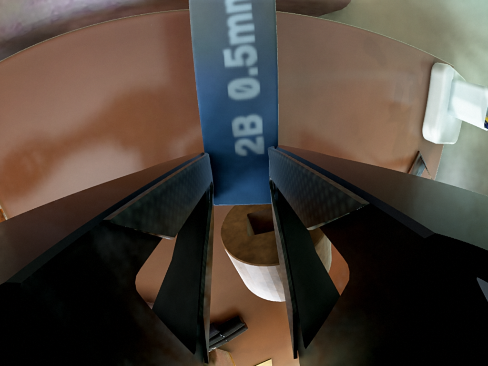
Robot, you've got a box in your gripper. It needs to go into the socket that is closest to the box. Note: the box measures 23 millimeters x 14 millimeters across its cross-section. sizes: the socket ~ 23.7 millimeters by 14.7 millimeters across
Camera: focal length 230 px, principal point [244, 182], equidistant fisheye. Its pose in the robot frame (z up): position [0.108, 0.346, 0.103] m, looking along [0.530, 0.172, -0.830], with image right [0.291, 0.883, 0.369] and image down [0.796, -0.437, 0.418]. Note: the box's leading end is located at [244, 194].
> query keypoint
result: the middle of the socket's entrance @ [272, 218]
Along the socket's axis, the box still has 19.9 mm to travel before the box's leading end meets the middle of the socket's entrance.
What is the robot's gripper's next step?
Tilt the box's tail end 14.1 degrees left, pivoting on its leading end. Shift the box 8 mm right and 4 mm to the far side. Then slide it straight in.

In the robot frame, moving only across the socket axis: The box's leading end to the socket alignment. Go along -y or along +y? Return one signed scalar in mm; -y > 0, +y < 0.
-8

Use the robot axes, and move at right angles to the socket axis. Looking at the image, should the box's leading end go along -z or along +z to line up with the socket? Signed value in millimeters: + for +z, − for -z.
-2

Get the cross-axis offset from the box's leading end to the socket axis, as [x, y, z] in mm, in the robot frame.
[0.0, 8.4, -1.8]

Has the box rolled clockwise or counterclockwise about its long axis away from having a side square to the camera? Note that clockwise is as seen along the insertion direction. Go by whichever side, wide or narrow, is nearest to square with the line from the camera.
clockwise

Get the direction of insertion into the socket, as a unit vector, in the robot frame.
[1.00, 0.00, 0.00]

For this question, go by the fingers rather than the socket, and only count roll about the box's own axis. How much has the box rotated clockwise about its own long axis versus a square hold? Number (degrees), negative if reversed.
2.0

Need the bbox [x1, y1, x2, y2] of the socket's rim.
[246, 202, 302, 236]

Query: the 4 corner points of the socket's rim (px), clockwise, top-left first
[246, 213], [295, 202], [302, 223], [247, 236]

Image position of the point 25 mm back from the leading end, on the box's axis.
[240, 130]

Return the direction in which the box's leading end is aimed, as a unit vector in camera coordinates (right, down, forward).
[0.05, 0.85, 0.52]

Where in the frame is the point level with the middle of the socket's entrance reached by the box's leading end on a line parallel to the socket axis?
[258, 230]
